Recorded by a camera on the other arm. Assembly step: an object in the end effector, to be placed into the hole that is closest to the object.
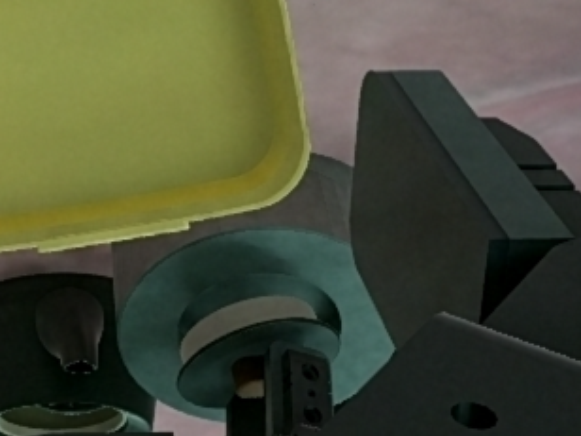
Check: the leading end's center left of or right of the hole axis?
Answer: left
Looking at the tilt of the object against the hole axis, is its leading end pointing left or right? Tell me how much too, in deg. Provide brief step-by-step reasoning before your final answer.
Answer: Leading end at (246, 332)
10 mm back along its center line: (255, 357)
If it were straight, that would be at (250, 354)
The difference has a component of 4.8 px right
At about 2.85 px/mm, that's 4.8 / 2.85 = 1.7 mm
Its rear end leans asin(1.7 / 10) = 10° that way, so its leading end points left
=> left, 10°
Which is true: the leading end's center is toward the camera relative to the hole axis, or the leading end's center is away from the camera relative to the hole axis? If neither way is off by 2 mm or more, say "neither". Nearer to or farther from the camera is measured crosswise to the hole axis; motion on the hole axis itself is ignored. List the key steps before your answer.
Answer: Leading end at (246, 332), hole at (258, 331)
Gap along the axis ≈ 15.2 mm
Pushed straight in, it lands at (241, 301)
Its miss has a component of 32.4 px toward the camera
Scale that way ≈ 1.89 px/mm
Offset = 32.4 / 1.89 = 17.1 mm
=> toward
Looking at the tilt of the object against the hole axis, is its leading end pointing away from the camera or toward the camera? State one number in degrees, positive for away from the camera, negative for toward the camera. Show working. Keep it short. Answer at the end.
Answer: If it were straight, the object would be seen about 48° from end-on
It's seen about 64° from end-on
Its rear end leans 64 - 48 = 16° away from the camera, so its leading end points toward the camera
=> -16
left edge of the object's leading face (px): (180, 352)
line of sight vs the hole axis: 48°
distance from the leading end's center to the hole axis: 17.6 mm
